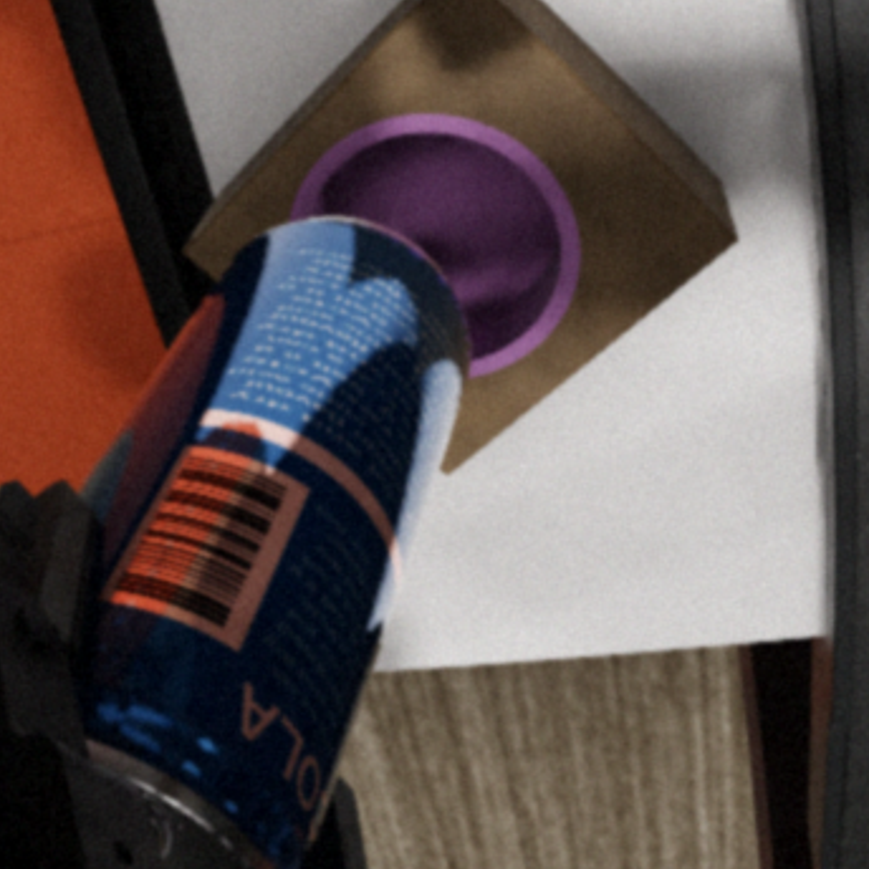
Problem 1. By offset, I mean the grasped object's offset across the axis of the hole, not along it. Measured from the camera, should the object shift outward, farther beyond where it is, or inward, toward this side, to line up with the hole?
Inward

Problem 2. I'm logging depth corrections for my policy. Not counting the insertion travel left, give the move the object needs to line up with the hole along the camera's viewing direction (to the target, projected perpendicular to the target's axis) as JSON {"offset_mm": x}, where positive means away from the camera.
{"offset_mm": -7.5}

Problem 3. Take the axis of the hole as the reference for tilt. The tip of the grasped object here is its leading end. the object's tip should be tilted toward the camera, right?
no

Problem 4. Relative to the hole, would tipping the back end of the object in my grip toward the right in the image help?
Yes

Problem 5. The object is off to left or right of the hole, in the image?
Left
